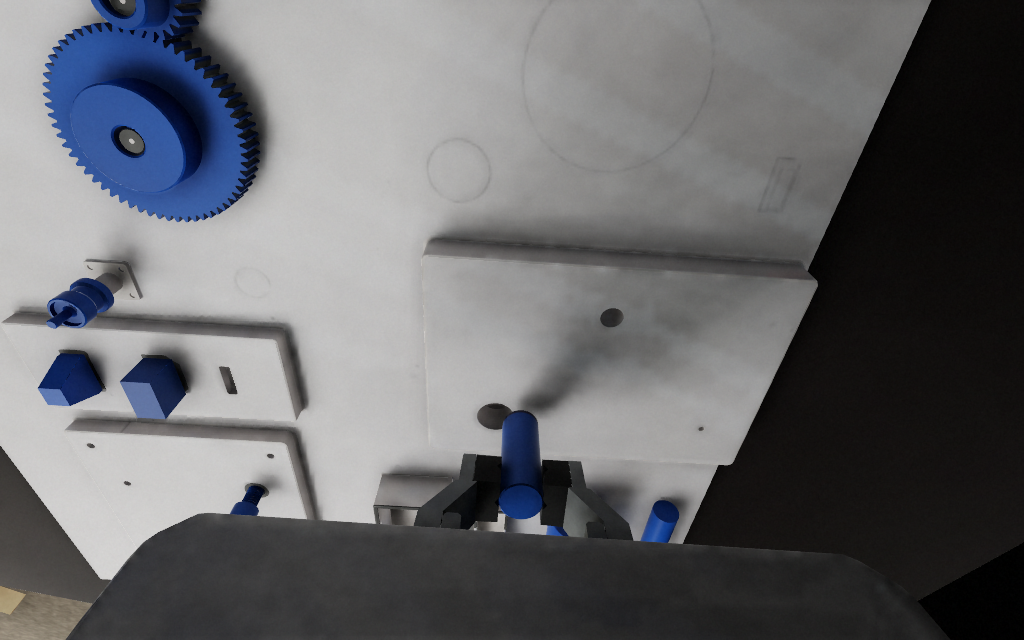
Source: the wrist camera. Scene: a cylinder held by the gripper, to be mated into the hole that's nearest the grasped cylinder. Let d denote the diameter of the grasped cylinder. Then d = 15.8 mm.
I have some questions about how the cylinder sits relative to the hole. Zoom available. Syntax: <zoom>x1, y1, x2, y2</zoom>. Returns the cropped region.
<zoom>350, 360, 560, 570</zoom>
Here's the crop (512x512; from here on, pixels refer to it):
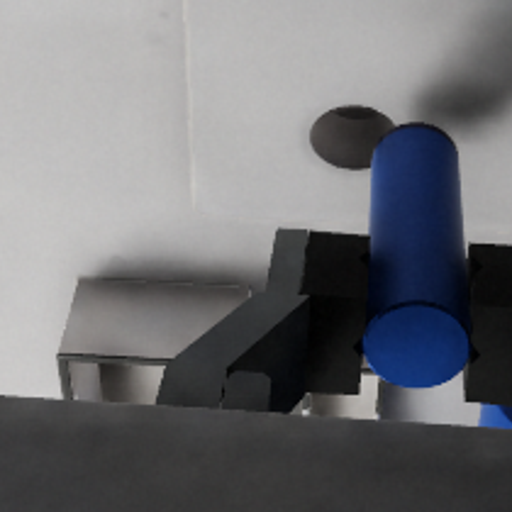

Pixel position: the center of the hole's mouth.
[354, 138]

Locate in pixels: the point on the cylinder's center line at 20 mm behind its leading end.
[416, 225]

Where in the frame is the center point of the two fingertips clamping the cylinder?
[416, 267]

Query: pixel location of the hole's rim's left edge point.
[310, 137]

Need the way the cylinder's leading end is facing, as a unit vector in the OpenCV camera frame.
[0.01, -0.35, 0.94]

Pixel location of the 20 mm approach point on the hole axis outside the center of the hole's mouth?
[350, 221]

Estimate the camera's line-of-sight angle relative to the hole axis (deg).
45°

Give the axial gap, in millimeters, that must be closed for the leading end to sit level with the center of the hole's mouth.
8.4 mm

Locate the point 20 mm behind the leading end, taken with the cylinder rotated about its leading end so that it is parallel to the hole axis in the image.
[415, 246]

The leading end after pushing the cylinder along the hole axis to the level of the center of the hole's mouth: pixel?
[415, 125]

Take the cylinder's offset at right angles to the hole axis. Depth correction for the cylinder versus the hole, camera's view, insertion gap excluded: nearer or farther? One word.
farther

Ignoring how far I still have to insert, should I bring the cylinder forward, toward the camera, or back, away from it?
I should bring it back.

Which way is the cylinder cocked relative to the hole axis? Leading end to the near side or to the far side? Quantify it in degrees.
far side, 13°

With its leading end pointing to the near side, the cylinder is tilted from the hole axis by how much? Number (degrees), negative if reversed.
-13

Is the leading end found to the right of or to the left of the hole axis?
right

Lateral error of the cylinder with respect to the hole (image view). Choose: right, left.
Right

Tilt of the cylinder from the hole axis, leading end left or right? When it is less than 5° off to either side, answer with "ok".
ok

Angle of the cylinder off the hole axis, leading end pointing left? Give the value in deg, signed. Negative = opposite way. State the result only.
0

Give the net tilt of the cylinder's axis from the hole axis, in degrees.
13°
